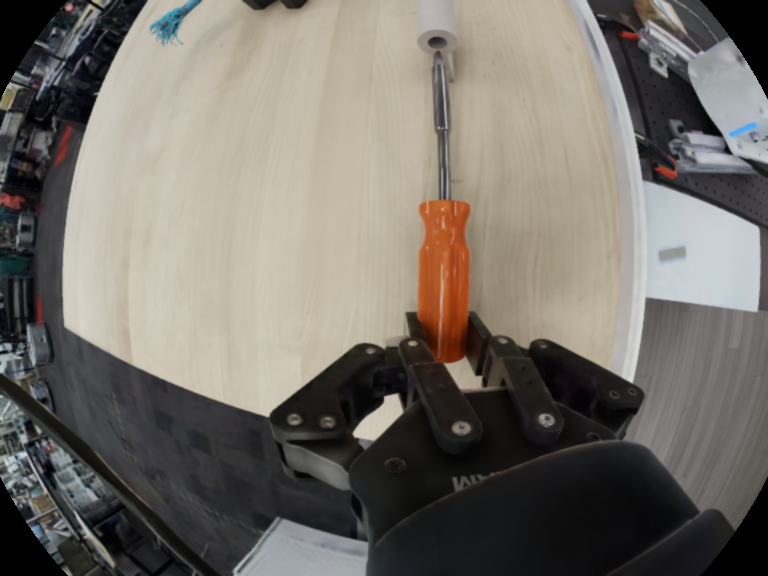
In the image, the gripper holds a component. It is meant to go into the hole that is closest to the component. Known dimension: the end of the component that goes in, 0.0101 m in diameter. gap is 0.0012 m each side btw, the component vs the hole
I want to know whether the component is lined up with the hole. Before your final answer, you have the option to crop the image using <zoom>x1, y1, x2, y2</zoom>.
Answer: <zoom>380, 10, 480, 110</zoom>
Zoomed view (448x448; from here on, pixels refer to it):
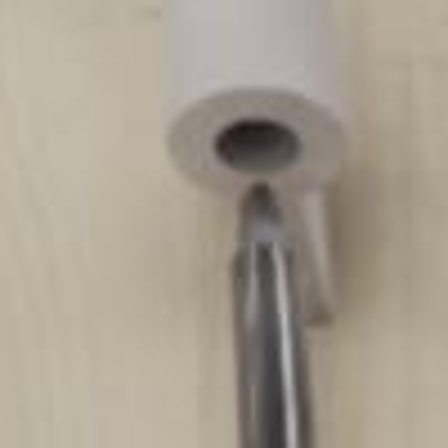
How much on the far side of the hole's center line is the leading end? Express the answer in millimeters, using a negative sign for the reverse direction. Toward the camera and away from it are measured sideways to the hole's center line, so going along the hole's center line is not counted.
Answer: 2.0
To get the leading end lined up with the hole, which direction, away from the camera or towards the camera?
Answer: towards
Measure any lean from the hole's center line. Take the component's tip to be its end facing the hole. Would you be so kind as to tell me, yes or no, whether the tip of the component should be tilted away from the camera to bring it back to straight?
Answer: Yes
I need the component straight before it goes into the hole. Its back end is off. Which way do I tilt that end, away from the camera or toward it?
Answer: Toward the camera.
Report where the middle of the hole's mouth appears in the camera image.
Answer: (258, 147)
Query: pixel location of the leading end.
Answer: (258, 187)
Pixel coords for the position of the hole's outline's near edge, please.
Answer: (256, 118)
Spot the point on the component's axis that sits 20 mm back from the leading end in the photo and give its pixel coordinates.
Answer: (267, 291)
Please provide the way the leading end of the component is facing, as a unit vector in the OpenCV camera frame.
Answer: [0.01, -0.99, -0.11]
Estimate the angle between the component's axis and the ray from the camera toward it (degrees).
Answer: 51
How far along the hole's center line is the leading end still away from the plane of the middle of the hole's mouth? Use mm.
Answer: 7.0 mm
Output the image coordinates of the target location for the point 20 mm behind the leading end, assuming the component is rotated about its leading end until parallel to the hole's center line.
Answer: (263, 285)
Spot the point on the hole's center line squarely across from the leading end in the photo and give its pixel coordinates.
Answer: (259, 178)
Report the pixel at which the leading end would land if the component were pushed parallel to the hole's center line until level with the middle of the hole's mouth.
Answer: (257, 156)
